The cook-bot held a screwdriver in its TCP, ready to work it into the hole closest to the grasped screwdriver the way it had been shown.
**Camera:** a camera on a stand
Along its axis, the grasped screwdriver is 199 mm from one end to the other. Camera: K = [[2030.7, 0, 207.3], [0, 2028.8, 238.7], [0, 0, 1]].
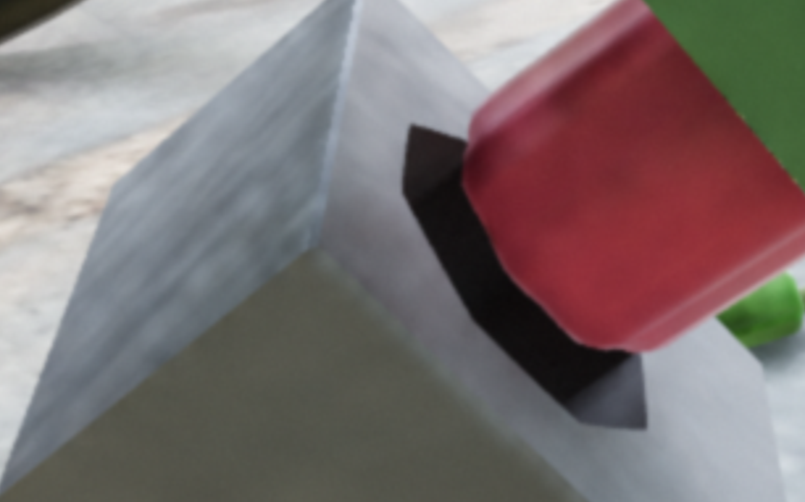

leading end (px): (542, 243)
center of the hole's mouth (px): (527, 275)
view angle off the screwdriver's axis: 68.3°
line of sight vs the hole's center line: 70.6°
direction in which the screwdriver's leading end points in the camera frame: [-0.69, 0.54, 0.49]
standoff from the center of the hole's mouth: 1.9 mm
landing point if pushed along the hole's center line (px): (524, 257)

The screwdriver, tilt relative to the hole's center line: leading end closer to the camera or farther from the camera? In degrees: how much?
3.2° farther

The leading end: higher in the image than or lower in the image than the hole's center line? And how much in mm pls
1.3 mm higher

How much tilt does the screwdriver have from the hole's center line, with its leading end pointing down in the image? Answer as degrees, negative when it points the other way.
-2.0

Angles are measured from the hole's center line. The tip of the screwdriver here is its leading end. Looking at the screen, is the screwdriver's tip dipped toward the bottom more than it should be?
No
